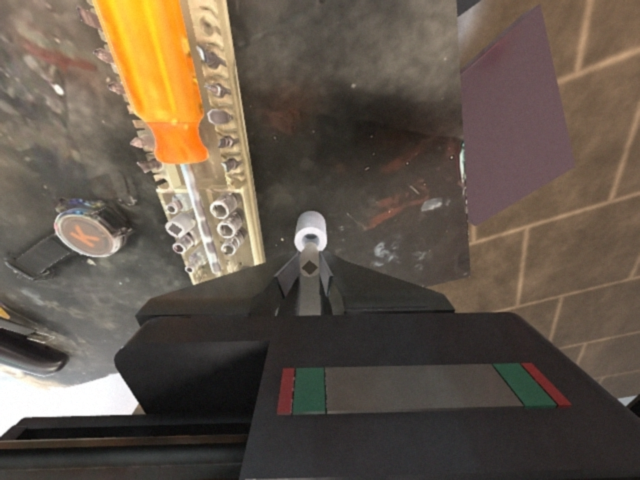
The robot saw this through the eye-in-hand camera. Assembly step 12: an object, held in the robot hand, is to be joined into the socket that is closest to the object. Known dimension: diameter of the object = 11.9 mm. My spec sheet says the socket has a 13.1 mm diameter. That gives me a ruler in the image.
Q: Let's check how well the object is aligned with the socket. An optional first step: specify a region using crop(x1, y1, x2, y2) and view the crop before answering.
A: crop(240, 180, 350, 290)
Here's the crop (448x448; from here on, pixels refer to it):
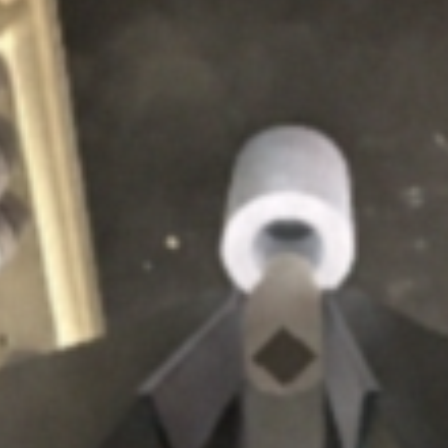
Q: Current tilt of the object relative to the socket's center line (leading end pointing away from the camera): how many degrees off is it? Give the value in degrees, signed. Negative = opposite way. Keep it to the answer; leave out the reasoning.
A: 7.2
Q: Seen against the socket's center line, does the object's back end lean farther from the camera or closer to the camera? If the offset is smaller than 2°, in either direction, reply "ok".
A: Closer
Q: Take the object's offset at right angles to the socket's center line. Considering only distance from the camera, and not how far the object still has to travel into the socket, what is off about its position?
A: It is too close to the camera
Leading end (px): [288, 276]
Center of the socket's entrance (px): [287, 250]
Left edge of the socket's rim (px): [250, 249]
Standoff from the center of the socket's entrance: 18.1 mm
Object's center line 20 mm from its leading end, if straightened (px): [285, 353]
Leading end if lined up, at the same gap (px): [285, 307]
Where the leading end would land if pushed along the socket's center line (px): [290, 221]
